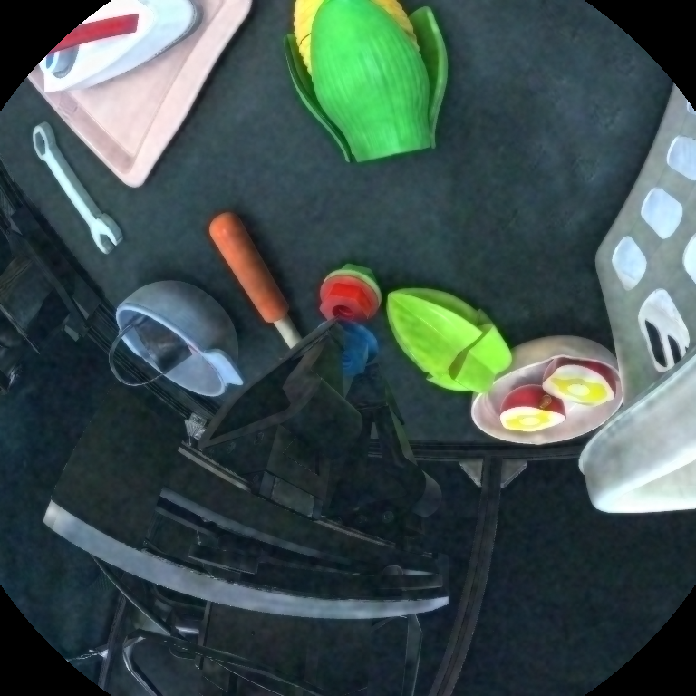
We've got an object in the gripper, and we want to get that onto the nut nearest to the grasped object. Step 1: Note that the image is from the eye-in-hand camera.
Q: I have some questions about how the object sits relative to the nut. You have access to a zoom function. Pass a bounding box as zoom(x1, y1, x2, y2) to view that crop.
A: zoom(300, 250, 430, 380)
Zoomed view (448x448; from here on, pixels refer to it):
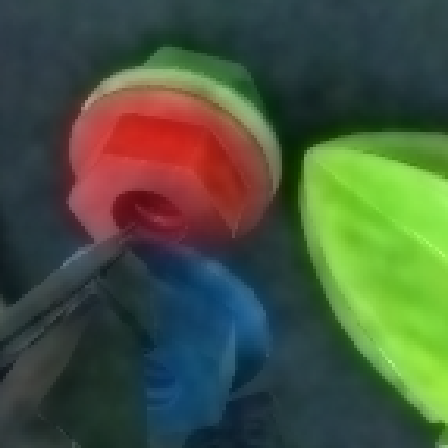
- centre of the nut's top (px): [148, 220]
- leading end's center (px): [160, 318]
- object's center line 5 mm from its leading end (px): [152, 342]
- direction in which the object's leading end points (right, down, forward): [0.25, -0.73, 0.64]
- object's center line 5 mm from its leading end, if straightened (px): [151, 343]
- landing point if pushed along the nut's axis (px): [183, 257]
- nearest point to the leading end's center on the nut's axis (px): [123, 280]

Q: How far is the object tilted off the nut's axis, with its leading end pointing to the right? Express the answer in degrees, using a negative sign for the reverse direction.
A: -1

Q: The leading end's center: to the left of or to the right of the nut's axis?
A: right

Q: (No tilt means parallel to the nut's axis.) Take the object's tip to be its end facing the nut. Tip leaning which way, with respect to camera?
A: Away from the camera.

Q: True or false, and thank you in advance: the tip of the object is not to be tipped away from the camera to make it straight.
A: True

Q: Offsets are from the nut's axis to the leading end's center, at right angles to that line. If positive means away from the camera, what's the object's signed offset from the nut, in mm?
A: +5.3 mm

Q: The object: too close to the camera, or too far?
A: Too far
